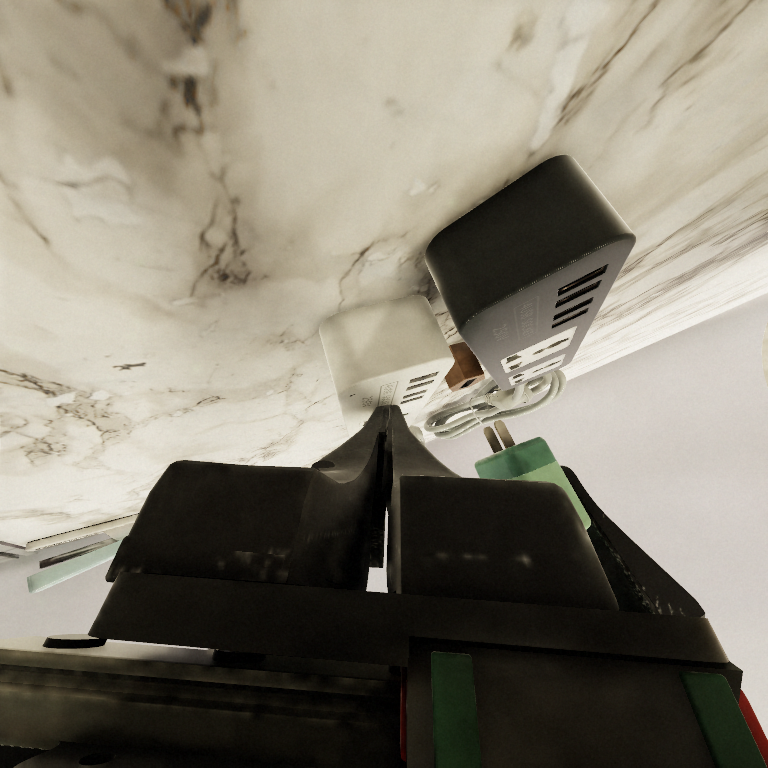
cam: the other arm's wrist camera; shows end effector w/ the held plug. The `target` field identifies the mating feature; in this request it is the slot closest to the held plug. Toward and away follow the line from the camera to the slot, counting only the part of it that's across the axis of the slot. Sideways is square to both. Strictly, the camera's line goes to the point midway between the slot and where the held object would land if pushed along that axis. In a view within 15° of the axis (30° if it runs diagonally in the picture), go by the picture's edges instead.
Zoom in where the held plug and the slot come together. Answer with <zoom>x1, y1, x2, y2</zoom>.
<zoom>390, 340, 560, 510</zoom>
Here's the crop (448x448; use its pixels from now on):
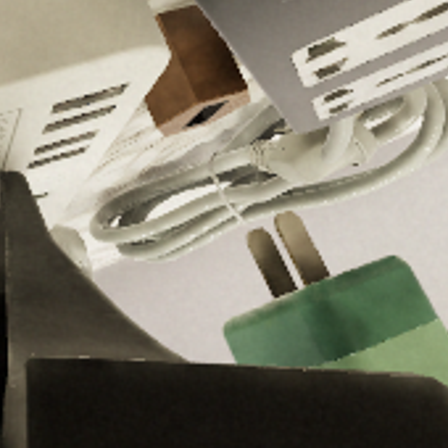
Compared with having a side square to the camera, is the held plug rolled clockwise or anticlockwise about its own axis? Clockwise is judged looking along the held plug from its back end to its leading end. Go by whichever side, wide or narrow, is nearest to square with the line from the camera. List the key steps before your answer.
Across its leading end, its midline runs from x=257, y=224 to x=277, y=218
Square to the camera, that would run from x=256, y=226 to x=278, y=216
So it's rolled about 34° clockwise
Answer: Clockwise
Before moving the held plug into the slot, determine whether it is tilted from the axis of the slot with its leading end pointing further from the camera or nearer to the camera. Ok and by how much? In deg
Further, 2°
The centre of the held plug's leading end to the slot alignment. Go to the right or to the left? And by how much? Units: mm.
Left, 3.0 mm
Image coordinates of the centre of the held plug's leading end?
x=267, y=221
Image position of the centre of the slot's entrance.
x=204, y=114
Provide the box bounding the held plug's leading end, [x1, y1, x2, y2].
[242, 208, 293, 233]
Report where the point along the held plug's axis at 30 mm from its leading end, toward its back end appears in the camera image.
x=334, y=352
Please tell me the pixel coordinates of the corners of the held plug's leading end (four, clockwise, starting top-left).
x=242, y=233, x=274, y=214, x=293, y=208, x=261, y=227
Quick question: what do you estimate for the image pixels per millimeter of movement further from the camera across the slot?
0.9
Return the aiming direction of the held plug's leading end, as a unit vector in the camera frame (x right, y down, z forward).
[-0.34, -0.87, 0.35]
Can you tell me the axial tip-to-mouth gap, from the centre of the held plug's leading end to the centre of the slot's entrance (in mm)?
29.7 mm
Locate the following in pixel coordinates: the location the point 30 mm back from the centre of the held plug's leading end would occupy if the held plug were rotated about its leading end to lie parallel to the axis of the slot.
x=328, y=354
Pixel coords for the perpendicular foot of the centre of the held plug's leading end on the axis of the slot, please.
x=255, y=228
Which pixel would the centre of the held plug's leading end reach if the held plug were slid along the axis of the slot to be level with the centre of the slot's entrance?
x=213, y=103
